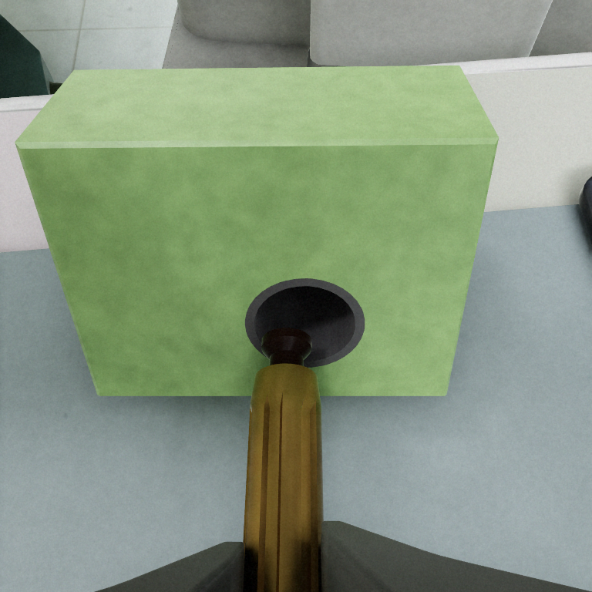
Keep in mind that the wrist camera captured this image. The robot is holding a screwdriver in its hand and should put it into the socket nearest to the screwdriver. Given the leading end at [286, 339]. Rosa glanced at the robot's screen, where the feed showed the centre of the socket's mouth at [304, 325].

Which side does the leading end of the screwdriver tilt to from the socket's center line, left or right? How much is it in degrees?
left, 0.8 degrees

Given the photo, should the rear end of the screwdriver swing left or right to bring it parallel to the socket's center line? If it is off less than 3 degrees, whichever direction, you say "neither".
neither

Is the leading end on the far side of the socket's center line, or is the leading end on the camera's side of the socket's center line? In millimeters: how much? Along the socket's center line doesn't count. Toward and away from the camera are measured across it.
far side, 1.8 mm

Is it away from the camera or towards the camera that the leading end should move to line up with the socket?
towards

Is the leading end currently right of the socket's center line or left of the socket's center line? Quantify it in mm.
left, 2.8 mm

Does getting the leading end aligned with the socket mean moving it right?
yes

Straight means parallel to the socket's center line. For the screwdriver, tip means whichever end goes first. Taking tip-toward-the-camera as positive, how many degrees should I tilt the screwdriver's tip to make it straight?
-15.4 degrees

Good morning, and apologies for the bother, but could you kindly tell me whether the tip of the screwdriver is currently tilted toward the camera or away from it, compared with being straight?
Toward

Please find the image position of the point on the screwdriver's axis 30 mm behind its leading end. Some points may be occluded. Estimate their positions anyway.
[283, 534]

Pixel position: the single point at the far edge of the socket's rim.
[303, 361]

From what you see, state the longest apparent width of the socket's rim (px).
101 px

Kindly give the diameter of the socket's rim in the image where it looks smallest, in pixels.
75 px

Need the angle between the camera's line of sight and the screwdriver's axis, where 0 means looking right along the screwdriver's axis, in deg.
58.8 degrees

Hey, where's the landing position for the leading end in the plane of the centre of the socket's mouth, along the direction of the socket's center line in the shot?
[286, 333]
